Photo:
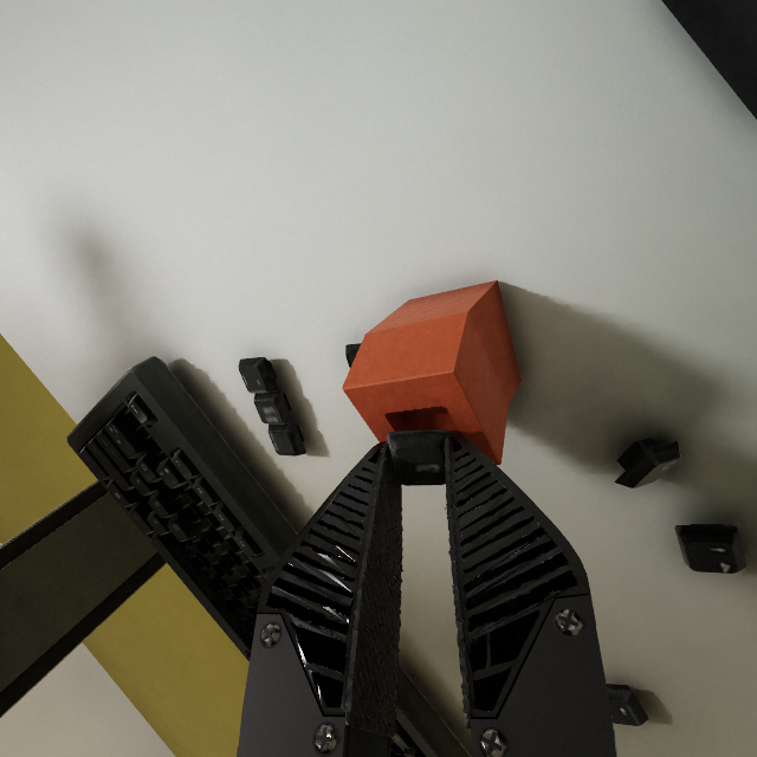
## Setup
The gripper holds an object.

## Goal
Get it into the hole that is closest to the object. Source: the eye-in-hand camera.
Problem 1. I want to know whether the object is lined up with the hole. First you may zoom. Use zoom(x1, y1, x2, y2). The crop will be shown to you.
zoom(340, 370, 480, 510)
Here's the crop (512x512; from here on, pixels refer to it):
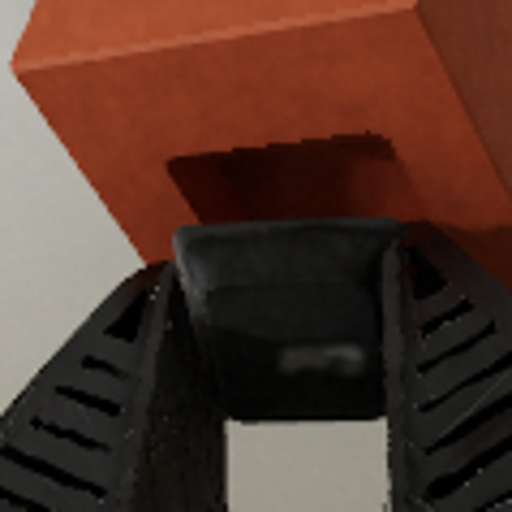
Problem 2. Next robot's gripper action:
Tilt the object's rear end 5 deg to the left and 14 deg further from the camera, pivoting on its leading end. Twist it 14 deg anticlockwise, as seen from its rear end. Then push it straight in.
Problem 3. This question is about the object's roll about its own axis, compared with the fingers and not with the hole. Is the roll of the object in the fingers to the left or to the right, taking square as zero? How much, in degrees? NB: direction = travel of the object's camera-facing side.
9 deg right
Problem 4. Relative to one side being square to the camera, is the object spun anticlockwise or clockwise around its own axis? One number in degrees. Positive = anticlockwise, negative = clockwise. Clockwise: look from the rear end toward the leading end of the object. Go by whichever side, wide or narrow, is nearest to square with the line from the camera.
13
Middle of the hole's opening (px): (316, 226)
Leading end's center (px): (306, 268)
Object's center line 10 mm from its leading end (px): (295, 352)
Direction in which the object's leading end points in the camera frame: [0.16, -0.53, 0.83]
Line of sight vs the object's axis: 40 deg
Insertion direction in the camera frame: [0.26, -0.70, 0.66]
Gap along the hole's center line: 4 mm
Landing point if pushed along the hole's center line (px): (315, 229)
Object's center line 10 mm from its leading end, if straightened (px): (279, 370)
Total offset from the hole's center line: 0 mm
